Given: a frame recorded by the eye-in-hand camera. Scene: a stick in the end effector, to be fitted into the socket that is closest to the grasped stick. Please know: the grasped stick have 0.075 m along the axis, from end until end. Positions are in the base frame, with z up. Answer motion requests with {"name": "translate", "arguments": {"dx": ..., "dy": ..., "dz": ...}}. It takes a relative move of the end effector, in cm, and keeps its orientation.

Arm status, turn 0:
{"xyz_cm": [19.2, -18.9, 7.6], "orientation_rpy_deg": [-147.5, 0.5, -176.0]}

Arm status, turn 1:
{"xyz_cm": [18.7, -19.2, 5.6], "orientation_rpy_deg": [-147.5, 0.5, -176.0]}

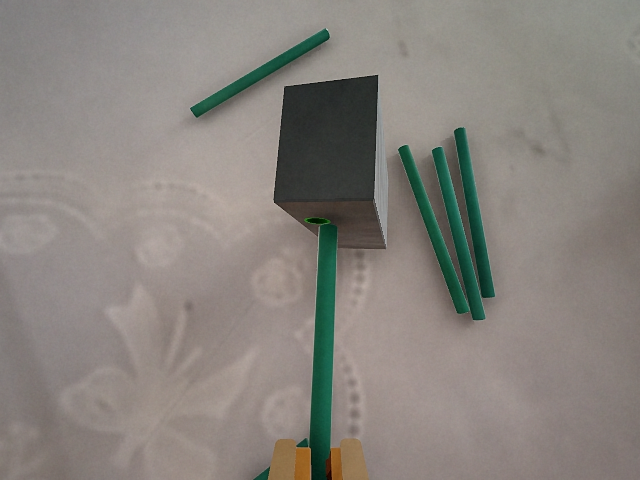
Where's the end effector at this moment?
[18.7, -19.2, 5.6]
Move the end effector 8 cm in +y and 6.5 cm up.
{"name": "translate", "arguments": {"dx": 0.0, "dy": 8.0, "dz": 6.5}}
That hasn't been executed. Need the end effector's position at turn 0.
[19.2, -18.9, 7.6]
